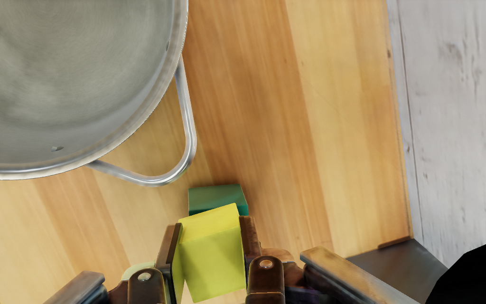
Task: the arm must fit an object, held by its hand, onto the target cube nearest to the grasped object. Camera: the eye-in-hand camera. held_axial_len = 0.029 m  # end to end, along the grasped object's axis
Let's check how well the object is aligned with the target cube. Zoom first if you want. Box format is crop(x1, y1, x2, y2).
crop(160, 160, 290, 290)
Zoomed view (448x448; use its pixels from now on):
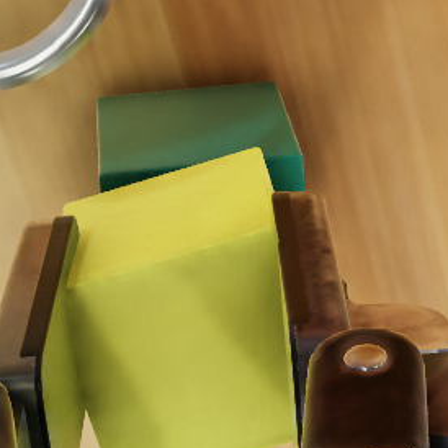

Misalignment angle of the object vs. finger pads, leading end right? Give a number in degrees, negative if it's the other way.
1
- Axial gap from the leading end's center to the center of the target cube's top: 3 mm
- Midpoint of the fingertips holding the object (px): [178, 257]
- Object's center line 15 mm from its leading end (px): [192, 311]
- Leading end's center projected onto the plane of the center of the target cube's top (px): [189, 254]
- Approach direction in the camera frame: [-0.14, -0.31, 0.94]

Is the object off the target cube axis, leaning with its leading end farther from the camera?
Yes
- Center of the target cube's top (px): [207, 256]

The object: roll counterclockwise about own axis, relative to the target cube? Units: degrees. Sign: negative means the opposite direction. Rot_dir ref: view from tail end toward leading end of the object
13

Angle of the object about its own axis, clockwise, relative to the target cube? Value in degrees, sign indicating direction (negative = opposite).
-13

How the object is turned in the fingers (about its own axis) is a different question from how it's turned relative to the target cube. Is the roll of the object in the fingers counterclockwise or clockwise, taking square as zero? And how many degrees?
11° counterclockwise
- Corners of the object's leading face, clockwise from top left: [62, 203], [259, 144], [314, 322], [124, 379]
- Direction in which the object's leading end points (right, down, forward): [-0.08, -0.22, 0.97]

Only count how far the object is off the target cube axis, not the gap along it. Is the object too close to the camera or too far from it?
Too close

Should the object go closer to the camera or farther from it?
Farther
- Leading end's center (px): [190, 263]

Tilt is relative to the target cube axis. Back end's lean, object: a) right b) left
b

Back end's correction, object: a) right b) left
a
